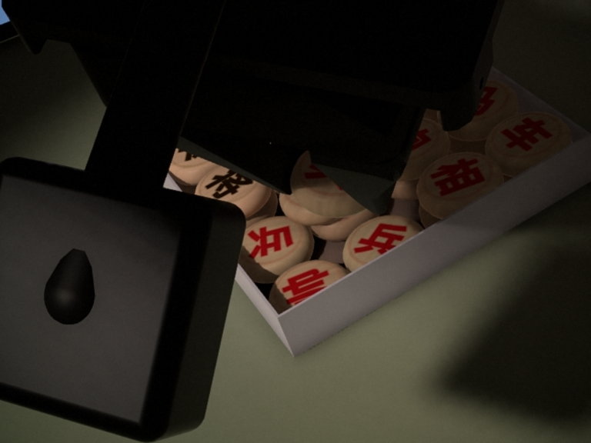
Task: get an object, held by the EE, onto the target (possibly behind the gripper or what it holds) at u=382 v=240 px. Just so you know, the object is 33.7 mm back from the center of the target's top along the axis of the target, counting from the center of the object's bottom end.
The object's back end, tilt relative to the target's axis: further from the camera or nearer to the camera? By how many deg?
6° nearer
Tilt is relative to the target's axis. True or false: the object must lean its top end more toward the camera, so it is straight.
False
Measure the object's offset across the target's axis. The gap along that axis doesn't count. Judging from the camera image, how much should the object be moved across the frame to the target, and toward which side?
7 mm toward the right
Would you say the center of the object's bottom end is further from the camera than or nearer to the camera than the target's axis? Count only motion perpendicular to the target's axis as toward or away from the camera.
Nearer
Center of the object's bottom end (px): (338, 189)
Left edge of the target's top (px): (343, 253)
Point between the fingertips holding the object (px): (339, 184)
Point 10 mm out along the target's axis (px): (374, 216)
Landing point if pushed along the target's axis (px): (368, 273)
